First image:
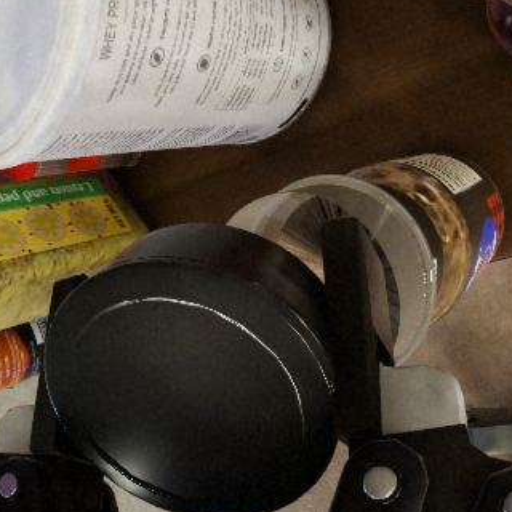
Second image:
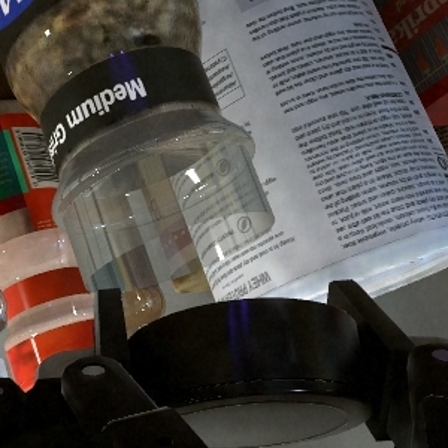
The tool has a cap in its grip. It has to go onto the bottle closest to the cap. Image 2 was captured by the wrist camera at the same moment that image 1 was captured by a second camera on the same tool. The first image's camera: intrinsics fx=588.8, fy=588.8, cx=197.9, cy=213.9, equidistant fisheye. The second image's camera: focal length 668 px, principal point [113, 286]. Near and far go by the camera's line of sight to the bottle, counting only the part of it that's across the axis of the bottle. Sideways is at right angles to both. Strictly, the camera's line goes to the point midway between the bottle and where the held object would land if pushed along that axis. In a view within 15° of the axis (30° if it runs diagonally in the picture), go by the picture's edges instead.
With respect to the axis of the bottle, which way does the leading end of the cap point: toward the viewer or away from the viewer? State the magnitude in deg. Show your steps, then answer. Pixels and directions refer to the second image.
If it were straight, the cap would be seen about 86° from end-on
It's seen about 70° from end-on
Its back end leans 86 - 70 = 16° toward the viewer, so its leading end points away from the viewer
Final answer: 16° away
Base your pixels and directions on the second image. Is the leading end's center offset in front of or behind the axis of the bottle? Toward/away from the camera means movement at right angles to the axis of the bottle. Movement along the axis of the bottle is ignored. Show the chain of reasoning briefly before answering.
The second image: leading end at [237, 344], bottle at [156, 192]
The first image: leading end at [214, 353], bottle at [329, 283]
Let g be the gap along the axis, d the offset away from the second image's camera, and s the offset to the right in the second image
s ≈ 5.4 mm
In the second image it looks 38.7 mm out along the axis: 0.95 g + 0.32 d - 0.01 s = 38.7
In the first image it looks 1.2 mm across the axis (down is positive): -0.99 d - 0.13 s = 1.2
Solving: g = 41.4 mm, d = -1.9 mm
Final answer: in front
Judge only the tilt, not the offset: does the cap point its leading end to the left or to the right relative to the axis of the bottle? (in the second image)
right
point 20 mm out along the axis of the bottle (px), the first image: [289, 305]
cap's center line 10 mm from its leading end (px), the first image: [197, 381]
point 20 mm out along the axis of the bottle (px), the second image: [183, 267]
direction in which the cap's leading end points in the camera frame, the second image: [-0.04, -0.90, 0.43]
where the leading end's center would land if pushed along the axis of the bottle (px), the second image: [175, 181]
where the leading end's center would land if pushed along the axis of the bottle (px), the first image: [314, 297]
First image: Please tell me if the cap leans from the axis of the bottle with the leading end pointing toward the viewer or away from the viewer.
away
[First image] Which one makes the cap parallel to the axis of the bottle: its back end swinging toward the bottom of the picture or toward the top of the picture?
up
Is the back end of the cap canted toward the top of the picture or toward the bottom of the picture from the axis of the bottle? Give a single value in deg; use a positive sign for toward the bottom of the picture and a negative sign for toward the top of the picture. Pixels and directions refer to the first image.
17
